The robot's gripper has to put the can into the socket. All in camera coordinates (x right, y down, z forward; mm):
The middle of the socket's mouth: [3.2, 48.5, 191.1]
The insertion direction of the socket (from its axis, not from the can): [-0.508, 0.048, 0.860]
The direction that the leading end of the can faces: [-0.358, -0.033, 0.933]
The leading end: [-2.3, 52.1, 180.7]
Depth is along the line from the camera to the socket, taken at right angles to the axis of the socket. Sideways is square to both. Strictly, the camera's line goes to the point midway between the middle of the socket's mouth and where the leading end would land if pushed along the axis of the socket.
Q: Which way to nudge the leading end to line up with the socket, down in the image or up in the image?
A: Up
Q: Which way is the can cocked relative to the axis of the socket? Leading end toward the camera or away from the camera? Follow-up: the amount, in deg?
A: 6.9 degrees away
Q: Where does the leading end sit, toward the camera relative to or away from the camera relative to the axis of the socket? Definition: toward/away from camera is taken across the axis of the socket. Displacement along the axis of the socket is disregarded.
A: Toward
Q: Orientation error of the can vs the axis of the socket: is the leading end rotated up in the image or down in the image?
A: Up
